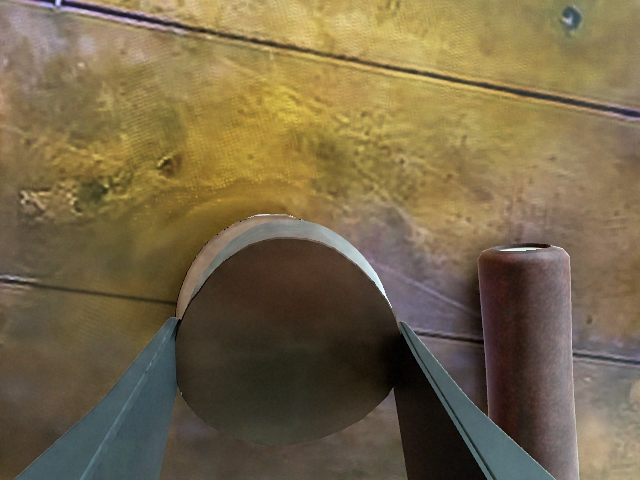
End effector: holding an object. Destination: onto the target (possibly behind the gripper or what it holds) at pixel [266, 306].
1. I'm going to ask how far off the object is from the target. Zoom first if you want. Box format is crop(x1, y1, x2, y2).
crop(150, 90, 520, 460)
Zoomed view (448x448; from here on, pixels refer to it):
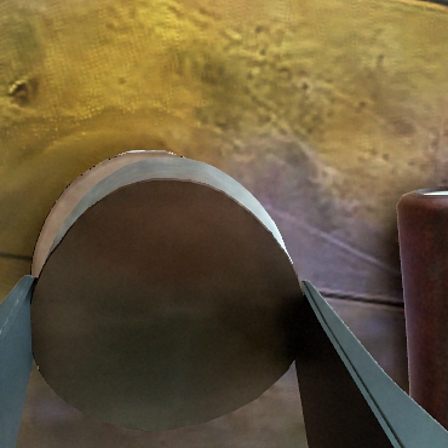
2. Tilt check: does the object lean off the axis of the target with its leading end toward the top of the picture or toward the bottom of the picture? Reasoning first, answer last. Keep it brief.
Leading end at (166, 278)
10 mm back along its center line: (166, 298)
If it were straight, that would be at (166, 288)
The difference has a component of 9.9 px toward the bottom of the picture
At about 4.01 px/mm, that's 9.9 / 4.01 = 2.5 mm
Its tail end leans asin(2.5 / 10) = 14° that way, so its leading end points toward the top of the picture
=> Up
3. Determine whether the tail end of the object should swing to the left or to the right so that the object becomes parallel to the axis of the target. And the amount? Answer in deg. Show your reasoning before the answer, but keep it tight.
Leading end at (166, 278)
10 mm back along its center line: (166, 298)
If it were straight, that would be at (166, 288)
The difference has a component of 0.8 px to the left
At about 4.11 px/mm, that's 0.8 / 4.11 = 0.2 mm
Its tail end leans asin(0.2 / 10) = 1° that way, so its leading end points to the right
=> Right, 1°
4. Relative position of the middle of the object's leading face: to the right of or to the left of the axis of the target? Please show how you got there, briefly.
Leading end at (166, 278), target at (141, 262)
Gap along the axis ≈ 21.5 mm
Pushed straight on, it lands at (164, 259)
Its miss has a component of 23.1 px to the right
Scale that way ≈ 3.32 px/mm
Offset = 23.1 / 3.32 = 7.0 mm
=> Right
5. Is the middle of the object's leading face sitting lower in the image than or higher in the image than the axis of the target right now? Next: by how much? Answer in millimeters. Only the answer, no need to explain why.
Higher, 0.9 mm
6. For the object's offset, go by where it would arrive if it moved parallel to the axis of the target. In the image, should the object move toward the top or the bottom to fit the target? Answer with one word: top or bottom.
bottom
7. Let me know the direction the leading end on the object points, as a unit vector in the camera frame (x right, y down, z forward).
[-0.07, -0.33, 0.94]
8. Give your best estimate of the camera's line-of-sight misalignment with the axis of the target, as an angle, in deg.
14°
